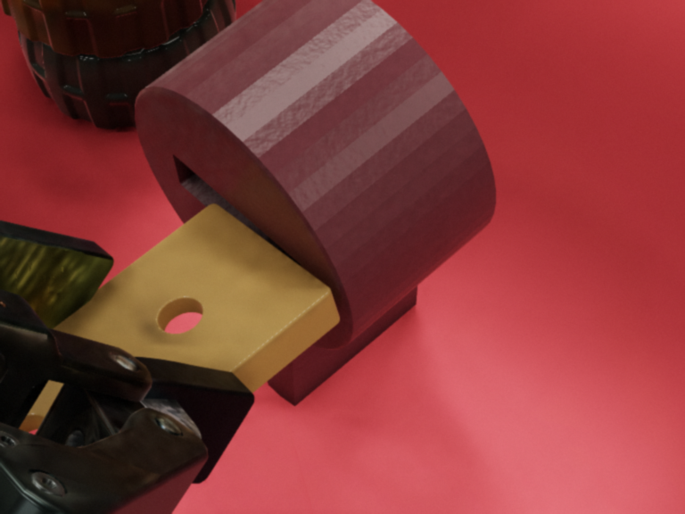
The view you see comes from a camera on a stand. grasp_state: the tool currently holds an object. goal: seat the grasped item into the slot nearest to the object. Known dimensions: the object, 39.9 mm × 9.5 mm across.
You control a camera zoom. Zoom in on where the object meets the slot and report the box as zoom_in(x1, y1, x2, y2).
zoom_in(80, 80, 480, 480)
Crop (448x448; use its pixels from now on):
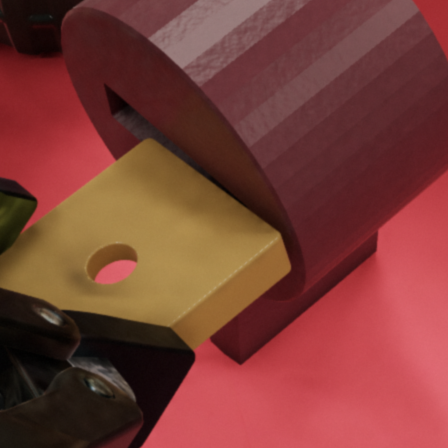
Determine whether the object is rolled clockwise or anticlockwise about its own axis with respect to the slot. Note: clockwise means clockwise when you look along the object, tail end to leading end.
Anticlockwise
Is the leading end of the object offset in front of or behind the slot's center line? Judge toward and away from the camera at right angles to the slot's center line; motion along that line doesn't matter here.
In front
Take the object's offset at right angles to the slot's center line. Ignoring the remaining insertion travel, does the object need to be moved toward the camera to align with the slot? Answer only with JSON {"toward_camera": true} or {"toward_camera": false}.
{"toward_camera": false}
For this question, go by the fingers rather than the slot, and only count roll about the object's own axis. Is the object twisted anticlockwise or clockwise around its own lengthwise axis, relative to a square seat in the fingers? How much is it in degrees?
Anticlockwise, 9.8 deg
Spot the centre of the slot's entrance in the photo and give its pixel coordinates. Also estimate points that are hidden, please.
[177, 160]
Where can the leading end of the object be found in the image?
[220, 200]
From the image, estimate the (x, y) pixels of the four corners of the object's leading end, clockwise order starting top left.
[149, 134], [284, 234], [295, 268], [162, 168]
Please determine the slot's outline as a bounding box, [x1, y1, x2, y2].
[103, 81, 253, 240]
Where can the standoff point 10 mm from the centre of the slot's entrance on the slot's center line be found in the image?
[137, 191]
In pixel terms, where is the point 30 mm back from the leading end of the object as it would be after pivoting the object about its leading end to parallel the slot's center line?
[96, 300]
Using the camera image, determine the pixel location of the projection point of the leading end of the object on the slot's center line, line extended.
[171, 165]
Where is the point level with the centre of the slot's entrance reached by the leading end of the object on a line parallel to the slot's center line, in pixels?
[226, 195]
